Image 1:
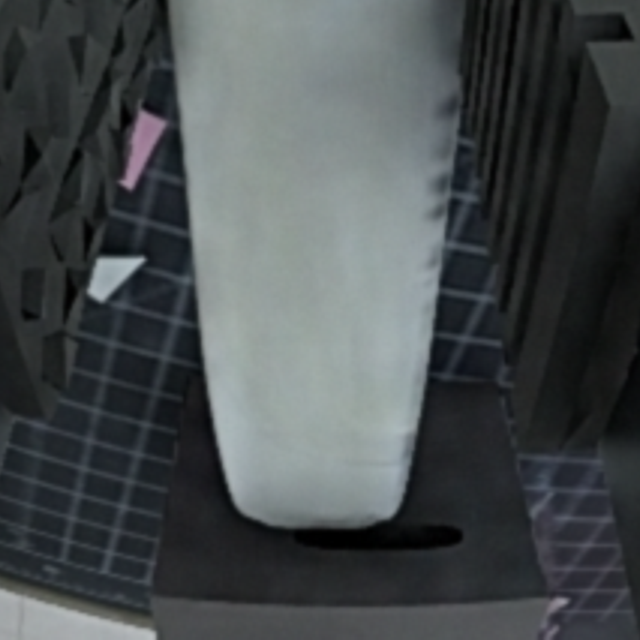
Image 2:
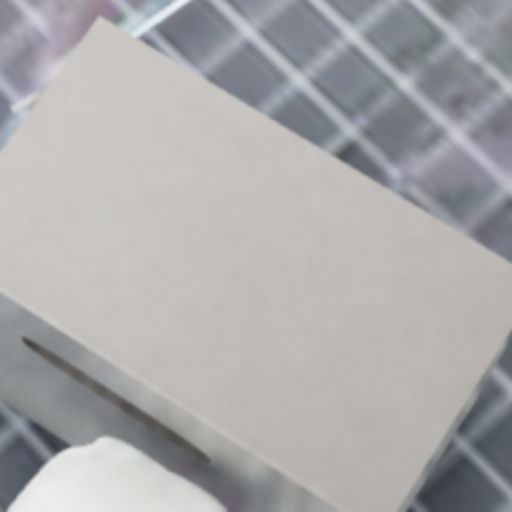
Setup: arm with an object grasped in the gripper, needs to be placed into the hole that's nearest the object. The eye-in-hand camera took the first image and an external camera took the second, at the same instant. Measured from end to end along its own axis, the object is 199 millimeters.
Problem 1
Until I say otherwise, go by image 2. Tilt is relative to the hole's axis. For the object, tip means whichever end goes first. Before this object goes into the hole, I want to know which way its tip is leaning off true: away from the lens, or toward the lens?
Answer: Away from the lens

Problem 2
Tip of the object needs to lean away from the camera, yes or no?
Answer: No

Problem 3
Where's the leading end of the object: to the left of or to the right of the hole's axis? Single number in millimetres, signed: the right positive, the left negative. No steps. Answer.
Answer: +9.3

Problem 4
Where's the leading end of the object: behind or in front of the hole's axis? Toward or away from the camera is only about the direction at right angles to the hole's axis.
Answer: In front
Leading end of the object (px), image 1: (317, 524)
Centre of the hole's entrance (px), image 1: (378, 537)
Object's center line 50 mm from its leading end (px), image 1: (318, 364)
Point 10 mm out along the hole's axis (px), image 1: (382, 500)
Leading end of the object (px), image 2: (168, 470)
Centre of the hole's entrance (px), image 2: (115, 399)
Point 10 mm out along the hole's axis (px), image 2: (66, 471)
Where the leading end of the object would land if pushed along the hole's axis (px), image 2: (185, 444)
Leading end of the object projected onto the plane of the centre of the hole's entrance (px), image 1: (316, 536)
